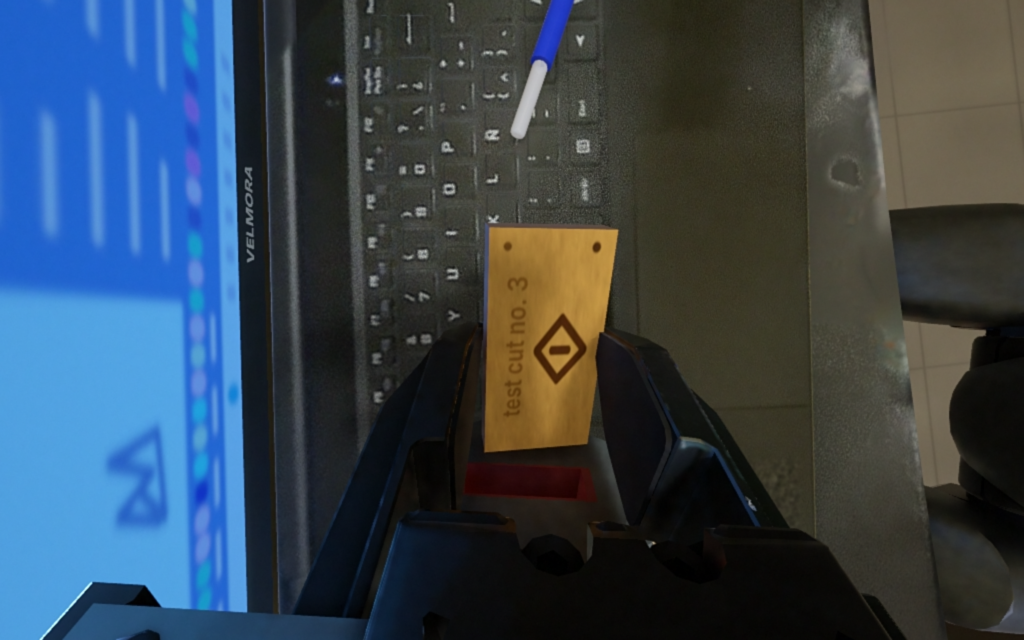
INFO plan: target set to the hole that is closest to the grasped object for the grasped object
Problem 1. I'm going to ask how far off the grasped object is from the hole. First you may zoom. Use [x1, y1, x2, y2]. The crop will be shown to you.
[280, 160, 750, 630]
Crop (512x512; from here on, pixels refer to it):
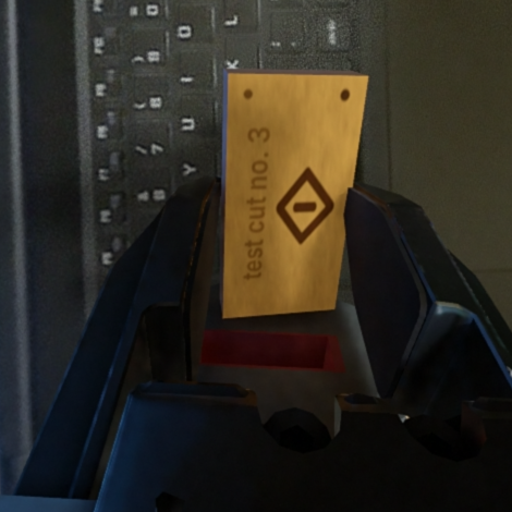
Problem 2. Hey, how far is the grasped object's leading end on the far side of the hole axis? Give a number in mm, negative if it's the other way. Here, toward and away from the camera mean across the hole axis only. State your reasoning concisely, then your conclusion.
Leading end at [276, 303], hole at [265, 349]
Gap along the axis ≈ 3.3 mm
Pushed straight in, it lands at [275, 312]
Its miss has a component of 37.0 px away from the camera
Scale that way ≈ 2.49 px/mm
Offset = 37.0 / 2.49 = 14.9 mm
=> 14.9
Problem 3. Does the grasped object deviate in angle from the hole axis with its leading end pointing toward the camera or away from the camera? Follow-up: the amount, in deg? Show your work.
If it were straight, the grasped object would be seen about 52° from end-on
It's seen about 50° from end-on
Its tail end leans 52 - 50 = 2° toward the camera, so its leading end points away from the camera
=> 2° away
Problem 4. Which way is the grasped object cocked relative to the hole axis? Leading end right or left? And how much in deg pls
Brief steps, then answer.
Leading end at [276, 303]
50 mm back along its center line: [289, 144]
If it were straight, that would be at [291, 143]
The difference has a component of 1.9 px left
At about 3.94 px/mm, that's 1.9 / 3.94 = 0.5 mm
Its tail end leans asin(0.5 / 50) = 1° that way, so its leading end points right
=> 1° right
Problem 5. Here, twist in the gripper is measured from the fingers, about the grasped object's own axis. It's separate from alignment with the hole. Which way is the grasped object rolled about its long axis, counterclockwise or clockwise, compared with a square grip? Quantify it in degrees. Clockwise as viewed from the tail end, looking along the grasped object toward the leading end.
11° counterclockwise
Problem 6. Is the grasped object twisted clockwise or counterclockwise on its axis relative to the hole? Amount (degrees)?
11° counterclockwise
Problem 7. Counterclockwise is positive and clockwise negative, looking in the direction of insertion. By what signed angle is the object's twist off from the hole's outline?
+11°
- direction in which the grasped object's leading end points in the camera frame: [-0.04, 0.93, 0.37]
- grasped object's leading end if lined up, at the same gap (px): [266, 339]
